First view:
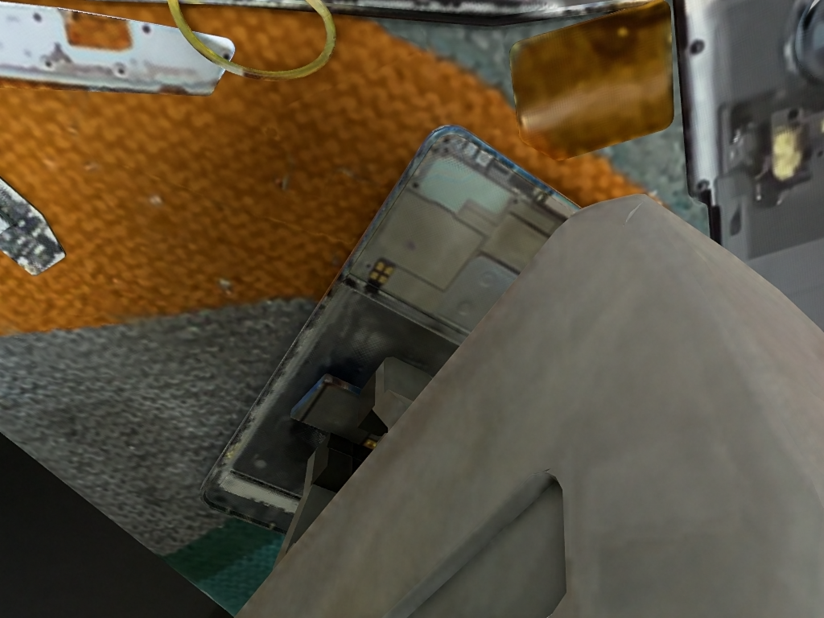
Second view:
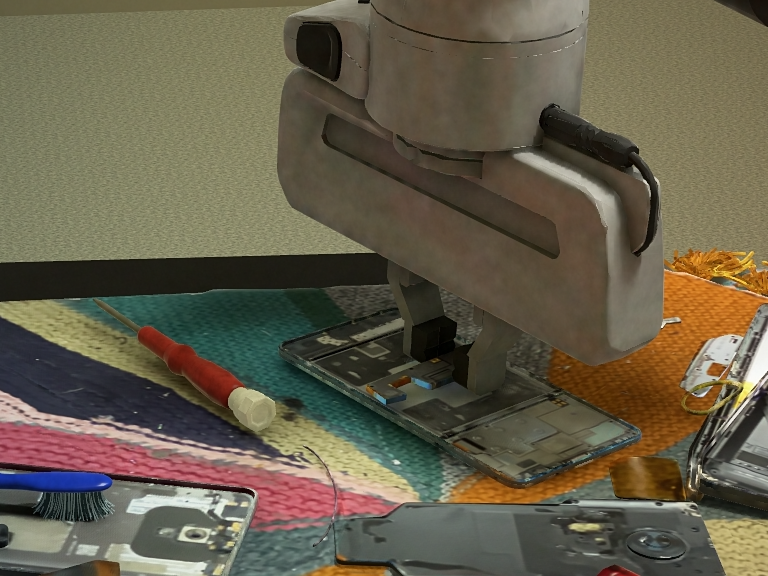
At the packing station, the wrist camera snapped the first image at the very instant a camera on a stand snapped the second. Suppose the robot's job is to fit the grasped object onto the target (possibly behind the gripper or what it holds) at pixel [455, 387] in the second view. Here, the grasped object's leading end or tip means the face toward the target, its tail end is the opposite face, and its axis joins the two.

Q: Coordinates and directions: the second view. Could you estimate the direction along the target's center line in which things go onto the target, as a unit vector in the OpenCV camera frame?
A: [-0.06, 0.91, 0.42]
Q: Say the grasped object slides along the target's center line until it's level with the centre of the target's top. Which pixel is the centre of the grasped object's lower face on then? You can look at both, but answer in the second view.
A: [432, 383]
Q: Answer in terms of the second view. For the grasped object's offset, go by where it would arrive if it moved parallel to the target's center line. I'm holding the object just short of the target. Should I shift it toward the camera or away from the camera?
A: I should shift it toward the camera.
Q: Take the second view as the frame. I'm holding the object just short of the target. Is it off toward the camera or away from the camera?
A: It's off away from the camera.
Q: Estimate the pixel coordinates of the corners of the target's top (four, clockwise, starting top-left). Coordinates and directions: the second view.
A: [271, 344], [401, 302], [649, 433], [517, 485]
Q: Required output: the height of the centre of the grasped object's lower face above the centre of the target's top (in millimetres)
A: 3.3
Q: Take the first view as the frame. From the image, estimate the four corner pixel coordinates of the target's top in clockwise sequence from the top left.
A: [444, 114], [674, 272], [376, 571], [186, 501]
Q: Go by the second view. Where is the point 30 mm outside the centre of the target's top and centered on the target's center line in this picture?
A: [460, 324]
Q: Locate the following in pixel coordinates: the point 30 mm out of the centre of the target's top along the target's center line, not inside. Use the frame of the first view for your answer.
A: [403, 476]
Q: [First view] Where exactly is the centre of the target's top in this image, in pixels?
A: [401, 400]
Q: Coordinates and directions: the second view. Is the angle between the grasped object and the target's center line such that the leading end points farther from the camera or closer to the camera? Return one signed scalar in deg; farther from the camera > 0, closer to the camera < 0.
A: 1
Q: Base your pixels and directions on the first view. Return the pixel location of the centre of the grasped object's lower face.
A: [400, 432]
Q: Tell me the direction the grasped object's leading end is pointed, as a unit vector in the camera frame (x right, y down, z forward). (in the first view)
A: [-0.05, -0.54, 0.84]
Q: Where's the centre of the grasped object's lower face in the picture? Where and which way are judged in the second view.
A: [433, 376]
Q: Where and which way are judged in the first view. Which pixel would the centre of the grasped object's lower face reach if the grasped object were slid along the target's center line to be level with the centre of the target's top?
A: [400, 425]
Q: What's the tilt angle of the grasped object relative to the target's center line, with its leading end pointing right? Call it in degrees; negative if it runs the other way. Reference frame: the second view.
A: 1
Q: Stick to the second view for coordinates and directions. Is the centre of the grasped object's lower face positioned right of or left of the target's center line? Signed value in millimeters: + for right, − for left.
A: -9.9
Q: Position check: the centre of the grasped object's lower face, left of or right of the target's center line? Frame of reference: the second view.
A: left
